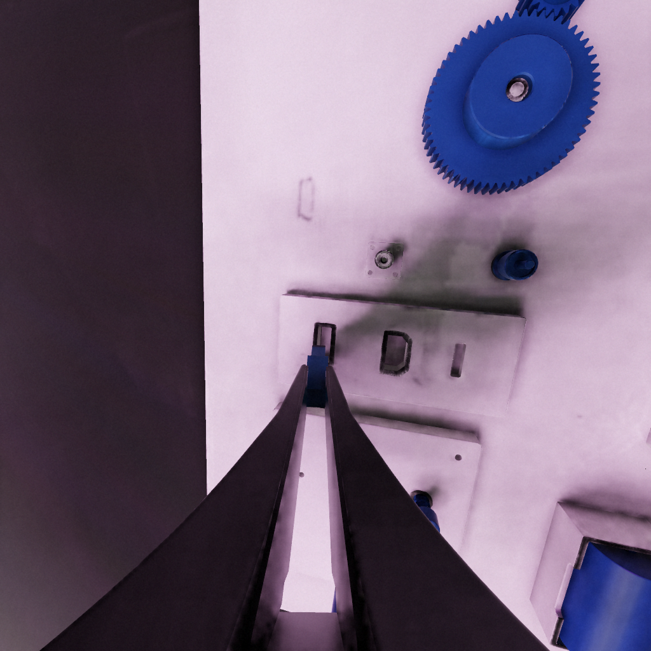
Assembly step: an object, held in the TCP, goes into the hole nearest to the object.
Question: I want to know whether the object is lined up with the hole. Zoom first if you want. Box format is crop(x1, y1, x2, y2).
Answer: crop(260, 310, 370, 420)
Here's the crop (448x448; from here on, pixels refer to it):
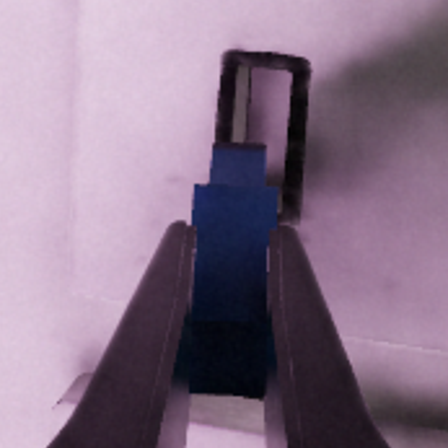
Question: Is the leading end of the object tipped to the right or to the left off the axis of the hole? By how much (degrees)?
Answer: 9.9 deg left
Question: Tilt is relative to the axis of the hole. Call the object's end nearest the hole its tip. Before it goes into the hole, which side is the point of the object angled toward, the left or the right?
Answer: It's angled toward the left.
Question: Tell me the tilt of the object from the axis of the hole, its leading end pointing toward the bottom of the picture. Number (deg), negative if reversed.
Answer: -16.2
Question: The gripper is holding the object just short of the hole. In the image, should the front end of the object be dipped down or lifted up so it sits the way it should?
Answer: down
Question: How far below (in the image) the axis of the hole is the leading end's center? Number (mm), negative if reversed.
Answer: 5.8
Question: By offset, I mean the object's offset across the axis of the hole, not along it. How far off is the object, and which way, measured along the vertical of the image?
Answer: 5.8 mm toward the bottom
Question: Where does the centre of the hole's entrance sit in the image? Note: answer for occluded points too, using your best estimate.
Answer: [258, 141]
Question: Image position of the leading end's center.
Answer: [238, 207]
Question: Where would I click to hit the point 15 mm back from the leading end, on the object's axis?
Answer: [232, 285]
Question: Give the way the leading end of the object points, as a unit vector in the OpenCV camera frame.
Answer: [0.02, -0.46, 0.89]
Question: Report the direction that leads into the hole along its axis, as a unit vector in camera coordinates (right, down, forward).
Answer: [0.20, -0.19, 0.96]
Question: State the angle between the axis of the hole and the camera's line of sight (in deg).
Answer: 18.9
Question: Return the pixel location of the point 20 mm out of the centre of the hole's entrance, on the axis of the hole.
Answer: [222, 186]
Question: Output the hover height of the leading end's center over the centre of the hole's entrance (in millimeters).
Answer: 9.8
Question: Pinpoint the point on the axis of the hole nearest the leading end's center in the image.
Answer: [242, 161]
